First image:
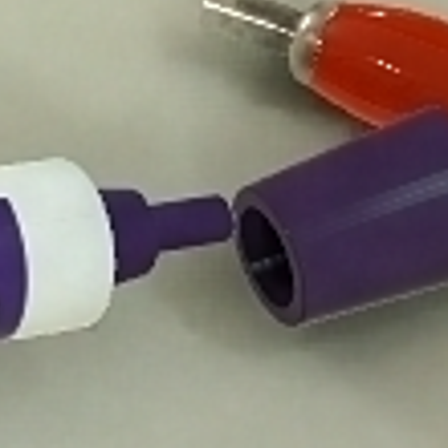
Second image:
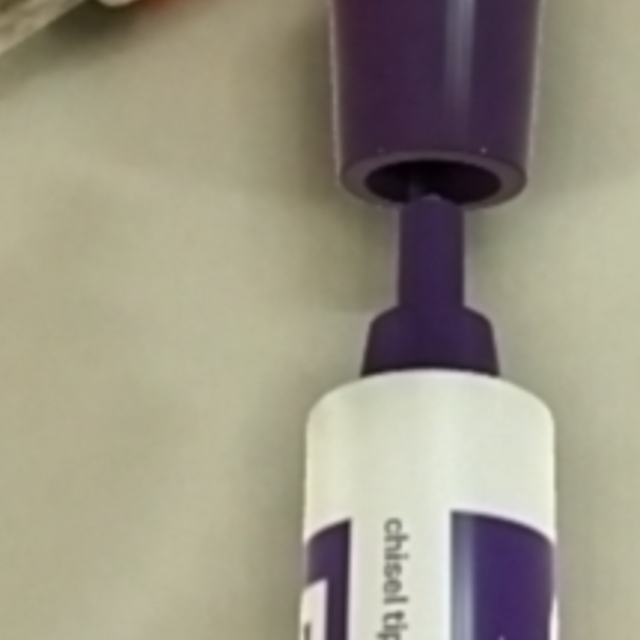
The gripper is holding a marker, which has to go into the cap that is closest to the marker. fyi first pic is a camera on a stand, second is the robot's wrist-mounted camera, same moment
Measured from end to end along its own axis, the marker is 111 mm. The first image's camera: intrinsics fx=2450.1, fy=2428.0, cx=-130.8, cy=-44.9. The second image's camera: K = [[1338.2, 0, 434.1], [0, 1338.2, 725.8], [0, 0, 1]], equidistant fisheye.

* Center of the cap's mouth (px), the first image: (266, 257)
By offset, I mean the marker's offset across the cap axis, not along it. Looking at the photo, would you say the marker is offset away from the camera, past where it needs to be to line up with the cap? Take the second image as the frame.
No
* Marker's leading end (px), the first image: (235, 215)
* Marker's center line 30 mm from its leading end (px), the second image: (429, 570)
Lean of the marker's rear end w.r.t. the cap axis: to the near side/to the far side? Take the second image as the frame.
Near side
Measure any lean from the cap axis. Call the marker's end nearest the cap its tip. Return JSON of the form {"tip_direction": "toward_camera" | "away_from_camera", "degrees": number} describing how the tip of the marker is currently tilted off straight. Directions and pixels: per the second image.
{"tip_direction": "away_from_camera", "degrees": 14}
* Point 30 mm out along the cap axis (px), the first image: (6, 350)
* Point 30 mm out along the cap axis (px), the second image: (426, 546)
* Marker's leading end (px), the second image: (431, 194)
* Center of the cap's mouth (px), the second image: (432, 183)
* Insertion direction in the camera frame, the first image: [0.92, -0.28, 0.27]
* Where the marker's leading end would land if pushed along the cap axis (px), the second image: (432, 148)
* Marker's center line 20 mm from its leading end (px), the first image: (64, 243)
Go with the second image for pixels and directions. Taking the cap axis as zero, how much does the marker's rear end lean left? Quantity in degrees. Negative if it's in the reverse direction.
-1
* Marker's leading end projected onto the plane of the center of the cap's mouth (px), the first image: (268, 204)
